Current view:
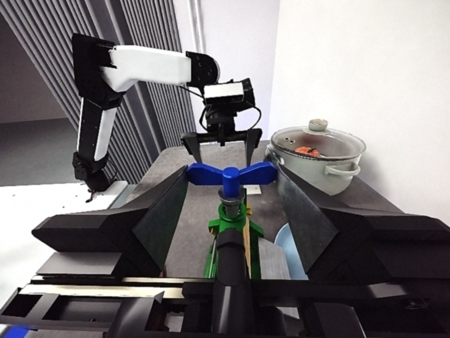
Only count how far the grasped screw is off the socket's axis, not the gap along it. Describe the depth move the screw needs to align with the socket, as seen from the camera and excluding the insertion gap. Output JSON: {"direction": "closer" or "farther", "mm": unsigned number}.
{"direction": "farther", "mm": 10.0}

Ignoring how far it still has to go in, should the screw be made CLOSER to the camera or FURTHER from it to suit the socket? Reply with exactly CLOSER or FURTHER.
FURTHER

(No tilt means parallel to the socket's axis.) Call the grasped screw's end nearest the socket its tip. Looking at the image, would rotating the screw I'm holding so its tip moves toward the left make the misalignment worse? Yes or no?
Yes
